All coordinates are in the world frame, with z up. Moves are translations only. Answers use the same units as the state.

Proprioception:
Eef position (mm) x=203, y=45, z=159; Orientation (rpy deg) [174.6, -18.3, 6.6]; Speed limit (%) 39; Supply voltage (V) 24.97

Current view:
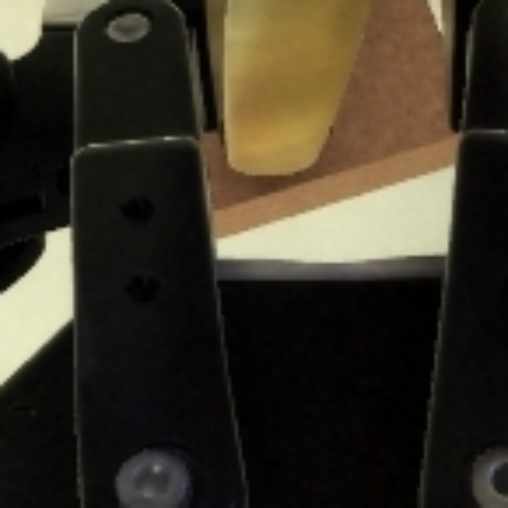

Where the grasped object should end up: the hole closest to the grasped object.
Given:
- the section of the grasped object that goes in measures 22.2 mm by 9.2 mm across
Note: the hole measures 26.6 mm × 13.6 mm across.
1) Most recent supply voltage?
24.97 V
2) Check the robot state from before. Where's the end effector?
x=203, y=45, z=159
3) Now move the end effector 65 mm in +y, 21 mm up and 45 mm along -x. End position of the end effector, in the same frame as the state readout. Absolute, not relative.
x=158, y=110, z=180
